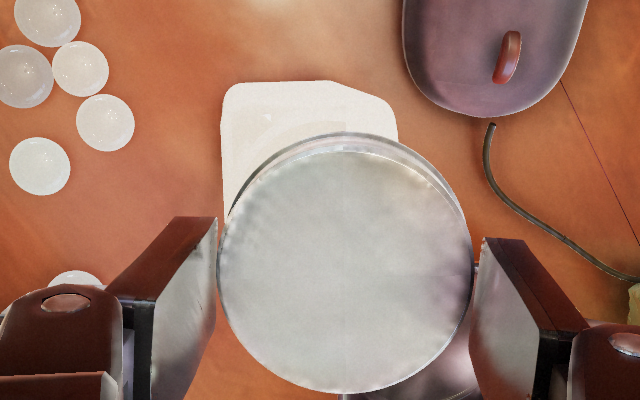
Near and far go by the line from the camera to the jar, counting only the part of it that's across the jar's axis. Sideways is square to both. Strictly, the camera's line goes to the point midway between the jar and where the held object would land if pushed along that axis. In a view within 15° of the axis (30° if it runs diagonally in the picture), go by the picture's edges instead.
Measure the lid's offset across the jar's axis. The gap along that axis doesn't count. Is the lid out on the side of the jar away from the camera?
Yes
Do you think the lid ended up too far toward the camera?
No
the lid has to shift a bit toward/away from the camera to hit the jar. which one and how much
toward, 2 mm
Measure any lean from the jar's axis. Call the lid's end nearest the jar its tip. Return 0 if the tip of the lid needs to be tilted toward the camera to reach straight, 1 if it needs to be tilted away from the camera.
0
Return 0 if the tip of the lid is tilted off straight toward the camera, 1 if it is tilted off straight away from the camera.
1
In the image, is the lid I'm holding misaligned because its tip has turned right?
Yes
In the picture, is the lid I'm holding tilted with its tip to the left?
No
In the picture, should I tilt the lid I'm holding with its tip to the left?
Yes
